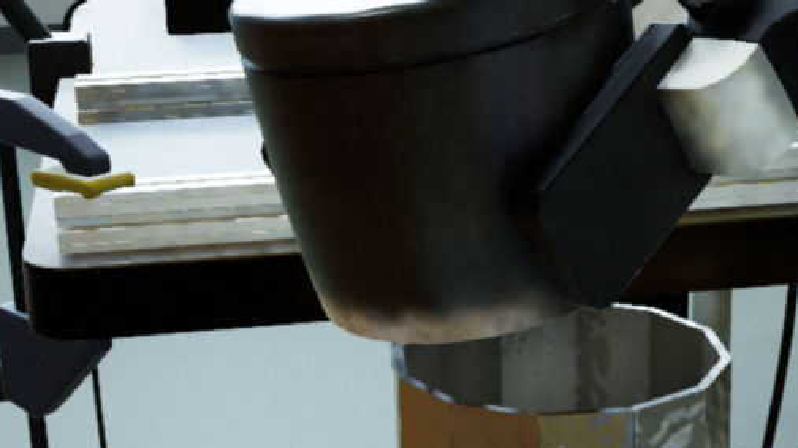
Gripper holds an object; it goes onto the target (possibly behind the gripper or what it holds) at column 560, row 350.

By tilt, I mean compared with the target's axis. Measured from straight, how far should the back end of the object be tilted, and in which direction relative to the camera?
4.2°, away from the camera
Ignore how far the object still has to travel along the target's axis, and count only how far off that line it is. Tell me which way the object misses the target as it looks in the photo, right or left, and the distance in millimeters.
Left, 11 millimeters
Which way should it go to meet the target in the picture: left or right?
Right
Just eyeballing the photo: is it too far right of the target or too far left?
It's too far left.
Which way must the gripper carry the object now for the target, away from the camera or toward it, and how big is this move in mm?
Toward the camera, 16 mm.
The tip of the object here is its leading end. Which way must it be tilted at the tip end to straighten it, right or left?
left
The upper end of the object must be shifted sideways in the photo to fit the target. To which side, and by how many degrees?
Right, 9.8°
